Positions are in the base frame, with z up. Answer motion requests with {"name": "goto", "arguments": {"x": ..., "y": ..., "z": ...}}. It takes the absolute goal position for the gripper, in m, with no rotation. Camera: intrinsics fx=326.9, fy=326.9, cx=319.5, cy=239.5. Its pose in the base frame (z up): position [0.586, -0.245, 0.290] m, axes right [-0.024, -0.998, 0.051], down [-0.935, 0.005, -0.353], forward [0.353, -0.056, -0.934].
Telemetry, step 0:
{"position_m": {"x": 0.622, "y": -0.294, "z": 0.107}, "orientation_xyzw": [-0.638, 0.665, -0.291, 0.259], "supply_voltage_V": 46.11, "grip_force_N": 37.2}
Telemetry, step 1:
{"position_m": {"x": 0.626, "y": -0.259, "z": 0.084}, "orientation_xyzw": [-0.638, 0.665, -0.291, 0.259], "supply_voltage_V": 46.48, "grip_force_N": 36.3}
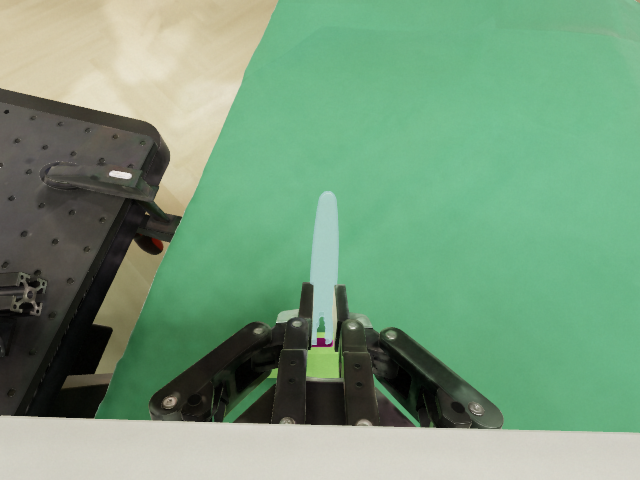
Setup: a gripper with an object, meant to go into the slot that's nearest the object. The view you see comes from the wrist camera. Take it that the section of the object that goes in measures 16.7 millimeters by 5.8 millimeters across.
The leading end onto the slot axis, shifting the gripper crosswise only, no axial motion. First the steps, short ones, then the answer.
Now at {"x": 0.626, "y": -0.259, "z": 0.084}
Move by {"x": 0.005, "y": 0.000, "z": -0.003}
x: 0.626 + 0.005 = 0.631
y: -0.259 + 0.000 = -0.259
z: 0.084 - 0.003 = 0.081
Answer: {"name": "goto", "arguments": {"x": 0.631, "y": -0.259, "z": 0.081}}
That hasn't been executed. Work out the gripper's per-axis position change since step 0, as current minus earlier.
{"x": 0.004, "y": 0.035, "z": -0.023}
